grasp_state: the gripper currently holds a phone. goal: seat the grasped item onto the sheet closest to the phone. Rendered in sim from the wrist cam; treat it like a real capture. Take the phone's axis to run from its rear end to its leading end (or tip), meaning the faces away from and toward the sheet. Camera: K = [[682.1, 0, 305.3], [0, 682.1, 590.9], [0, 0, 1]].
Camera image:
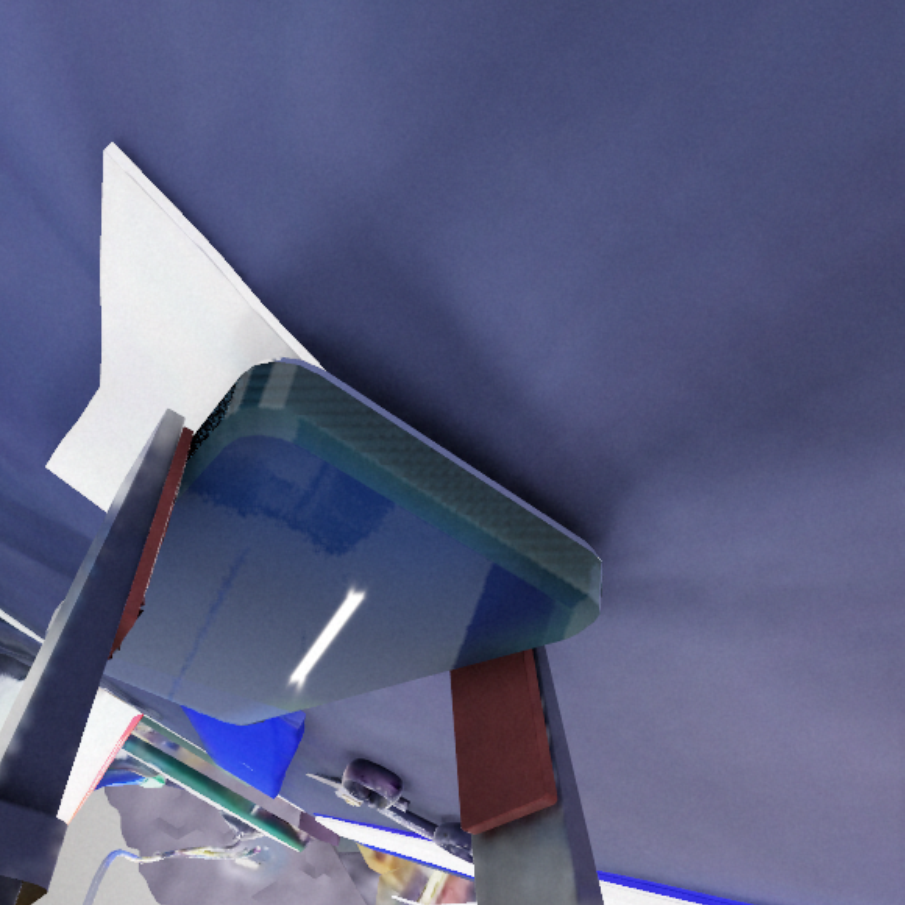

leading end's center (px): [255, 593]
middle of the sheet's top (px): [213, 496]
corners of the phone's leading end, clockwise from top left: [273, 332], [623, 562], [248, 692], [54, 610]
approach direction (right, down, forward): [0.49, -0.81, 0.33]
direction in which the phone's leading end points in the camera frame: [0.25, -0.87, 0.44]
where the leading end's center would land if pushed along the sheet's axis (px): [296, 528]
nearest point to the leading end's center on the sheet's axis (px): [171, 556]
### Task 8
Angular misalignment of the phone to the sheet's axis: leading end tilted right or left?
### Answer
left
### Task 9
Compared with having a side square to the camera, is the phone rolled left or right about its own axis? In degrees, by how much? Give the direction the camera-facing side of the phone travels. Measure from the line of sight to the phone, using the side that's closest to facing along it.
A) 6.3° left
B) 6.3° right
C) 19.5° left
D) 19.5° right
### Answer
D
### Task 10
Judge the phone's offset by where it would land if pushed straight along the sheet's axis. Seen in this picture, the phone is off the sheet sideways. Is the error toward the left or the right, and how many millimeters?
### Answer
Toward the right, 24.2 mm
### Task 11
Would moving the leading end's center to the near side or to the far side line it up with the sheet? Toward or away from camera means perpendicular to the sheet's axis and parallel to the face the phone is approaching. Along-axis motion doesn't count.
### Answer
far side
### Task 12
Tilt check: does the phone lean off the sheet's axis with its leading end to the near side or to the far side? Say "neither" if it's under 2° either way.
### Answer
far side
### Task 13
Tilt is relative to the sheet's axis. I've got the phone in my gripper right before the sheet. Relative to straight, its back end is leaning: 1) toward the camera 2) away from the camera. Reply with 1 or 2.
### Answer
1
